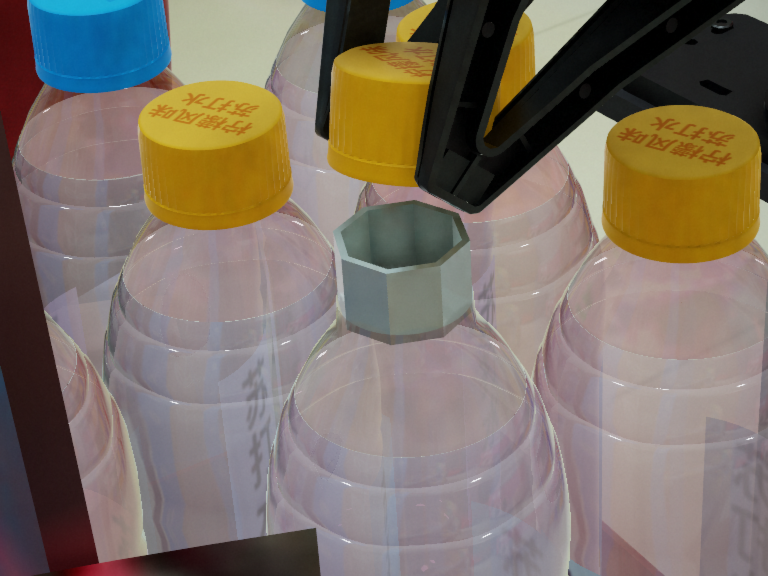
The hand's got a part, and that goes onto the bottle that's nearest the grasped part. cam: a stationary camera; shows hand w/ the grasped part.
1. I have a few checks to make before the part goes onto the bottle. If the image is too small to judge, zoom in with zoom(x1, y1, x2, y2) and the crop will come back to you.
zoom(280, 0, 620, 340)
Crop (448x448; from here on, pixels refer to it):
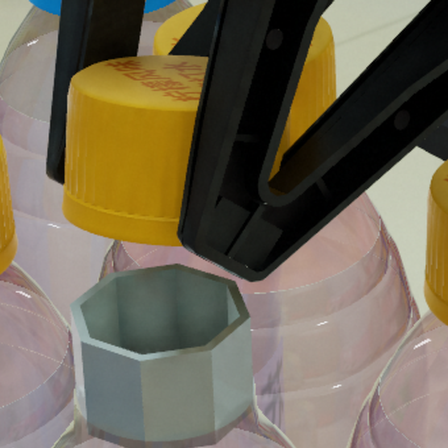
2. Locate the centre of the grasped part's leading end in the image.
(175, 212)
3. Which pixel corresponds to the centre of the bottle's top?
(159, 310)
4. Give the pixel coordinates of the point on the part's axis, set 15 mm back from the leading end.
(179, 106)
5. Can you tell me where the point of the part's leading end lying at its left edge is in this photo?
(61, 209)
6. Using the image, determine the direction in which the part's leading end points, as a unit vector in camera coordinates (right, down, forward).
[-0.03, 0.94, 0.34]
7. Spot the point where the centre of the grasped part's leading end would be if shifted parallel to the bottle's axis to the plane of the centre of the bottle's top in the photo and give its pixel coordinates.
(180, 302)
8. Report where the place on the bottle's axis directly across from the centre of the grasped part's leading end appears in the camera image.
(153, 220)
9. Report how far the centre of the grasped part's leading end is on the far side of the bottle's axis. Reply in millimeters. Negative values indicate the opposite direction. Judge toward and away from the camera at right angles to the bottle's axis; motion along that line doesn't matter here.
1.9
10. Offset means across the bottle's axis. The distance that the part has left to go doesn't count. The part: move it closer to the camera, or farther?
Closer
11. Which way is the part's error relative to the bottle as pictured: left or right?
Right
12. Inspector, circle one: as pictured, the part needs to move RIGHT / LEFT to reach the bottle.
Left
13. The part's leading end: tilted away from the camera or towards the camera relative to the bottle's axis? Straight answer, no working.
towards
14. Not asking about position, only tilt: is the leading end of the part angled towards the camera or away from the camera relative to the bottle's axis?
towards
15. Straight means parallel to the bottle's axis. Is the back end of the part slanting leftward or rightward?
It slants rightward.
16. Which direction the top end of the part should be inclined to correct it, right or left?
It should be inclined to the left.
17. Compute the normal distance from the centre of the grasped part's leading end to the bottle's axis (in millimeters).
3.6 mm
